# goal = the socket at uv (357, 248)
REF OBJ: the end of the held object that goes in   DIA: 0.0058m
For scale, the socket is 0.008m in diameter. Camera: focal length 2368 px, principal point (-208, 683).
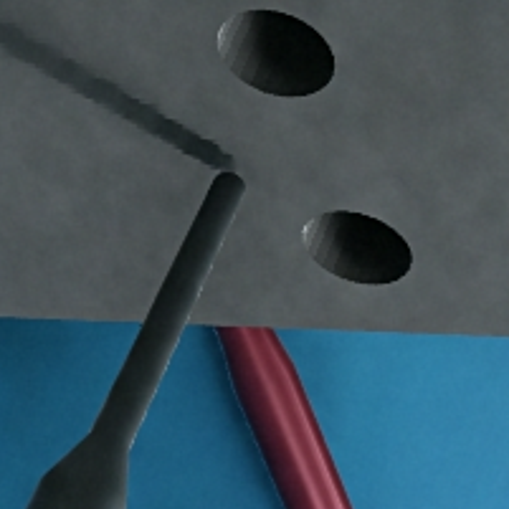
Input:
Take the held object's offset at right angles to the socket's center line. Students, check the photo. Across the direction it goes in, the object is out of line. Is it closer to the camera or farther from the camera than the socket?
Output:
Closer
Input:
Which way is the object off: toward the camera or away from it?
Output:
Toward the camera, 3.8 mm.
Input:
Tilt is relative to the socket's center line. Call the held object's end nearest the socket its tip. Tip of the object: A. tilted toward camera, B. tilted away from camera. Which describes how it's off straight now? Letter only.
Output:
B
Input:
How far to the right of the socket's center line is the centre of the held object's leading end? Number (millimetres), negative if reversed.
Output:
-10.0
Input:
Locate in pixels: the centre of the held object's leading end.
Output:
(229, 186)
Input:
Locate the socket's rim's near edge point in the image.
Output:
(372, 216)
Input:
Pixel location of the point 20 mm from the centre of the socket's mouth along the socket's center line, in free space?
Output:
(265, 473)
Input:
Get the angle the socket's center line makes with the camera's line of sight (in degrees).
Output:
54
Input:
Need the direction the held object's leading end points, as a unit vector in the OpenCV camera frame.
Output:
[0.39, -0.72, 0.58]
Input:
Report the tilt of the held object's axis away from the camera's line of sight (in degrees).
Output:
39
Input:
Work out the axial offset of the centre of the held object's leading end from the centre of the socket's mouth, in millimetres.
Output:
1.7
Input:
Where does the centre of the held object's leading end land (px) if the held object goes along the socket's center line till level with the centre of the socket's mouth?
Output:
(237, 167)
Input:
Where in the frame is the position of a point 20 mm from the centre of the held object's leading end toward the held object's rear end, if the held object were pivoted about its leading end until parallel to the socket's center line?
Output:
(129, 412)
